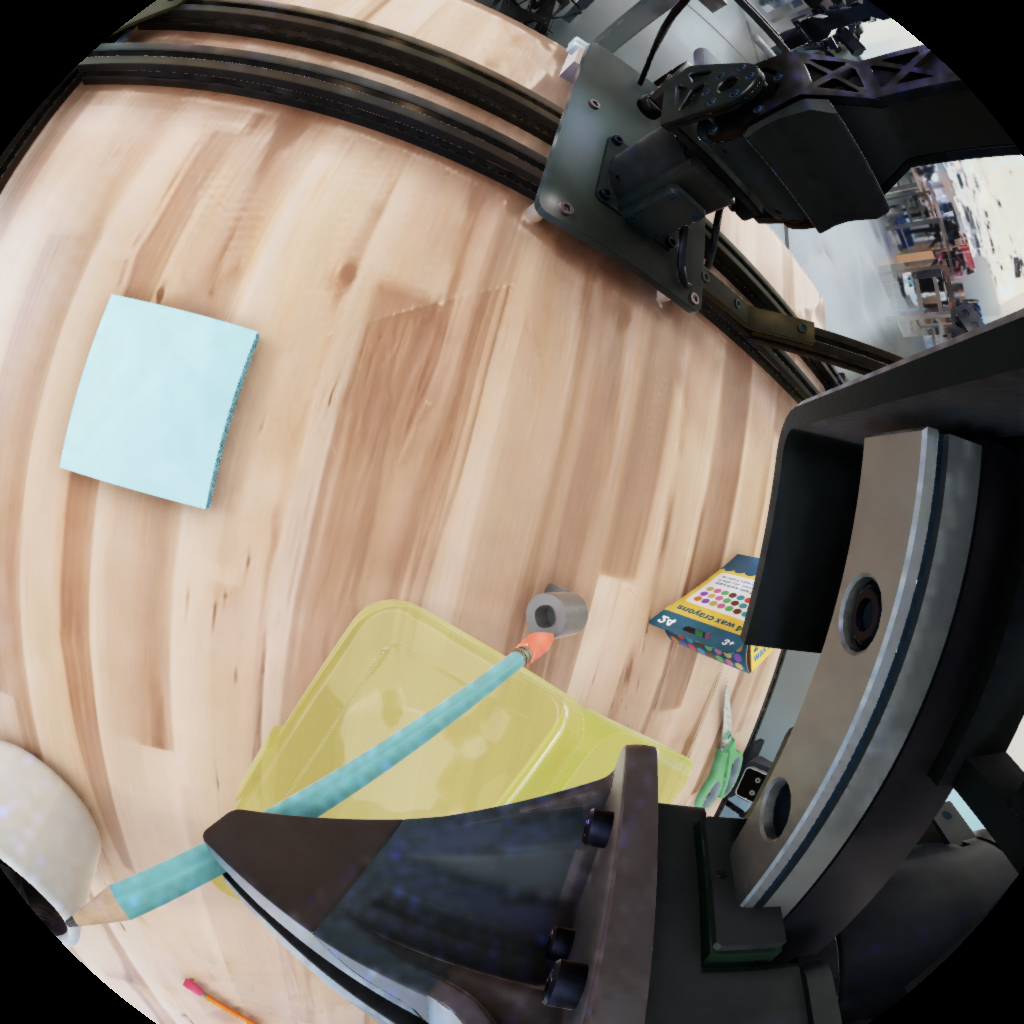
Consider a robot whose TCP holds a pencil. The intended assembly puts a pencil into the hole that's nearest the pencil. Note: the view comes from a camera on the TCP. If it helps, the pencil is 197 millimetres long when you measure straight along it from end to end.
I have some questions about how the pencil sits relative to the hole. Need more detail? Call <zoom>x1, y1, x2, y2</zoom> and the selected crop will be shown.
<zoom>460, 570, 580, 690</zoom>
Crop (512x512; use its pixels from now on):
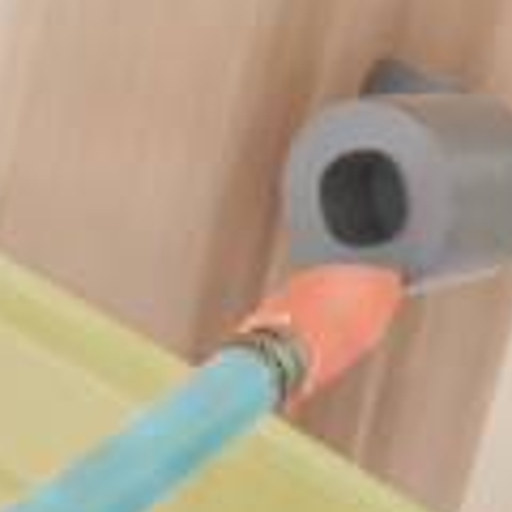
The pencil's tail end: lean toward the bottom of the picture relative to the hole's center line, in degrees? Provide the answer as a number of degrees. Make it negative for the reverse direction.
13
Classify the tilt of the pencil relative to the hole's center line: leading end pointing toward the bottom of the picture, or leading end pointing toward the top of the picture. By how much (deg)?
Up, 13°
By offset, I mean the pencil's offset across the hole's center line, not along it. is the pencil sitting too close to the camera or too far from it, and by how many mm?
too close to the camera, 3 mm
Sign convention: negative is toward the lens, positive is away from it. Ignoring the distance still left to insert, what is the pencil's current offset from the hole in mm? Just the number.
-3
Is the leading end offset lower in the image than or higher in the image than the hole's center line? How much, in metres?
Lower, 0.010 m
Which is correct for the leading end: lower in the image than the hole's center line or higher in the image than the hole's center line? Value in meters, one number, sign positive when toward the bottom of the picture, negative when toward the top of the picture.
0.010
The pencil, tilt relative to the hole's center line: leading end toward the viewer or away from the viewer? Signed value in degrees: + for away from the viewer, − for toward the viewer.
8
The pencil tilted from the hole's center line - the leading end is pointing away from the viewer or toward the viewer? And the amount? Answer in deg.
Away, 8°
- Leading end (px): (365, 285)
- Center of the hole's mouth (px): (362, 198)
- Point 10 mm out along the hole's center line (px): (311, 204)
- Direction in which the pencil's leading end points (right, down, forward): [0.45, -0.05, 0.89]
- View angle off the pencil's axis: 30°
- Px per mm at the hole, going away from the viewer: 7.5
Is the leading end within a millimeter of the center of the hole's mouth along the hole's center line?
No
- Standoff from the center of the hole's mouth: 0.006 m
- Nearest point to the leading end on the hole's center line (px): (331, 202)
